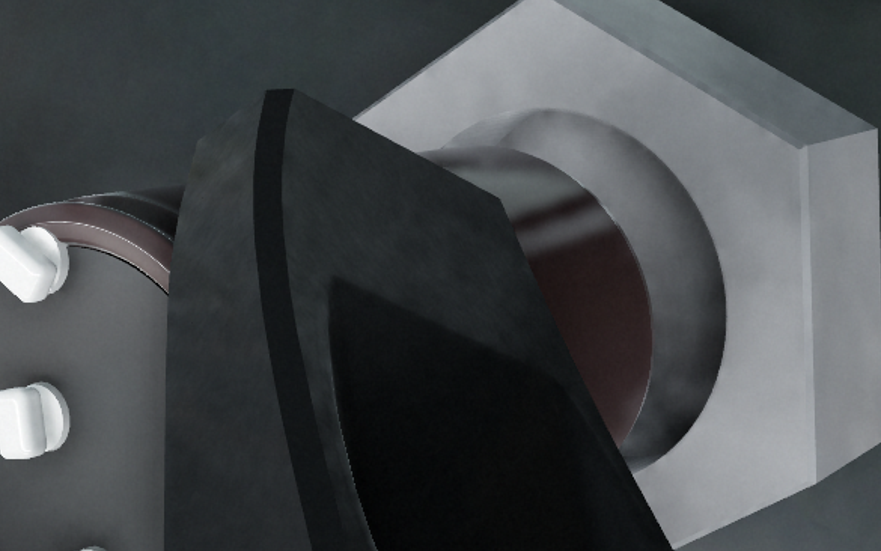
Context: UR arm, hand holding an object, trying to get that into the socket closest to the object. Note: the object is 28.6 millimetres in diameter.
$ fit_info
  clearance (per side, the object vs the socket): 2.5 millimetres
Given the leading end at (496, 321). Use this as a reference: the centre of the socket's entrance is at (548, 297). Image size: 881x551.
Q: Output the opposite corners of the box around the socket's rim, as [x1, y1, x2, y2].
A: [390, 107, 726, 485]
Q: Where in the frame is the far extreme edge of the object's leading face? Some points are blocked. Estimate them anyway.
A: (358, 365)
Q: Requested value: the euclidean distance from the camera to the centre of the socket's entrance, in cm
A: 16.7 cm
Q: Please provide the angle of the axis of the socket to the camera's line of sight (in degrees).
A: 31 degrees
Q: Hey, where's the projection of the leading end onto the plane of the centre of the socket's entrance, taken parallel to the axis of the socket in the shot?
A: (589, 290)
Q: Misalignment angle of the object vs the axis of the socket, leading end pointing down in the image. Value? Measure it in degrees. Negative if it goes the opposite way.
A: 1
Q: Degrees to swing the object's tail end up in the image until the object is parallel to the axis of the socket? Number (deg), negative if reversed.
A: -1
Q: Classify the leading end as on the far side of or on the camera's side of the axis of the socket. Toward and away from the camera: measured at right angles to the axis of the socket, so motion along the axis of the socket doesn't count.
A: camera's side
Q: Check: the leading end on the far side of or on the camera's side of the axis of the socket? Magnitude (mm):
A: camera's side, 4 mm
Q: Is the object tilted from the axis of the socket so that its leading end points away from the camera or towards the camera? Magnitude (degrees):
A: away, 1 degree
